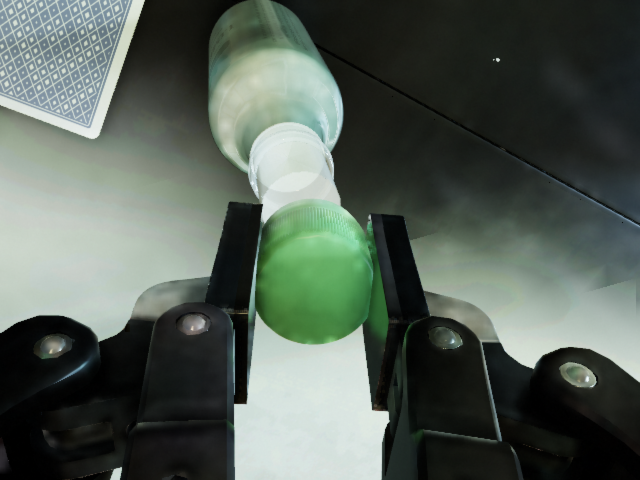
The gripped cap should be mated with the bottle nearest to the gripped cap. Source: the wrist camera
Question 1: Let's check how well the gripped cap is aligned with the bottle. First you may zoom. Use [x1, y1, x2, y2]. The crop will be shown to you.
[200, 110, 450, 360]
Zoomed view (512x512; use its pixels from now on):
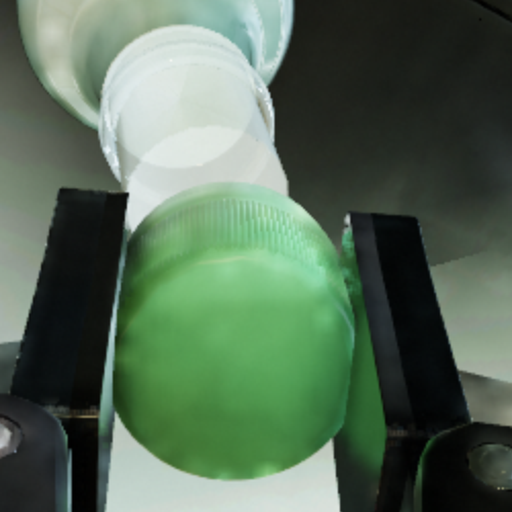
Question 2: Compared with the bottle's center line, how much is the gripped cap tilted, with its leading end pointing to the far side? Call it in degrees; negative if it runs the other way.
12.9
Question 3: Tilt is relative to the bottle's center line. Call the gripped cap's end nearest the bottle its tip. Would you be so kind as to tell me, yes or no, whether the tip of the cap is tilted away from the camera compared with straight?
Yes
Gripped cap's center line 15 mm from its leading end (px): (231, 340)
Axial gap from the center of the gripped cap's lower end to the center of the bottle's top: 20.6 mm
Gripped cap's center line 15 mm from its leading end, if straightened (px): (248, 365)
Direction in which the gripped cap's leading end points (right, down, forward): [-0.04, -0.34, 0.94]
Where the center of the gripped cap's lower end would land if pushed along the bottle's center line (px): (206, 200)
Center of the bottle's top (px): (206, 200)
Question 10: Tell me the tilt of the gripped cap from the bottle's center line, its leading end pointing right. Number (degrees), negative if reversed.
3.8
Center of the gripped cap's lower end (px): (228, 287)
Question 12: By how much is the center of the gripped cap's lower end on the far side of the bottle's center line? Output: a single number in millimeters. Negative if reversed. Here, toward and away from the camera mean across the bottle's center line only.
-0.1
